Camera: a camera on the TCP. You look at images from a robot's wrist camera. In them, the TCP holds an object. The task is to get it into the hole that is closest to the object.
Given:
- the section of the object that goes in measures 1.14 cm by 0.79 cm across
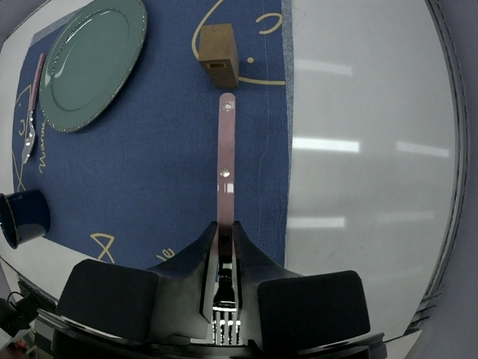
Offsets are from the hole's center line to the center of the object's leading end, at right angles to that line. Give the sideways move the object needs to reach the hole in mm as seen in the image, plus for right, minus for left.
-9.5 mm
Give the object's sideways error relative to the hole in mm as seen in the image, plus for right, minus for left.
+9.5 mm
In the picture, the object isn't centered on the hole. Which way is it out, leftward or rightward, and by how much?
Rightward, 9.5 mm
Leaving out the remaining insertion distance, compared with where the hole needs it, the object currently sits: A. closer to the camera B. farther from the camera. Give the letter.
A
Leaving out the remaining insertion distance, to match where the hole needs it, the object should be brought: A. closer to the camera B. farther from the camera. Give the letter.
B
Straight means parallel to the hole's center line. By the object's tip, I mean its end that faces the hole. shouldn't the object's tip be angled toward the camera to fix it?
yes
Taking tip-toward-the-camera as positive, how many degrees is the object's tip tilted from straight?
-7 degrees
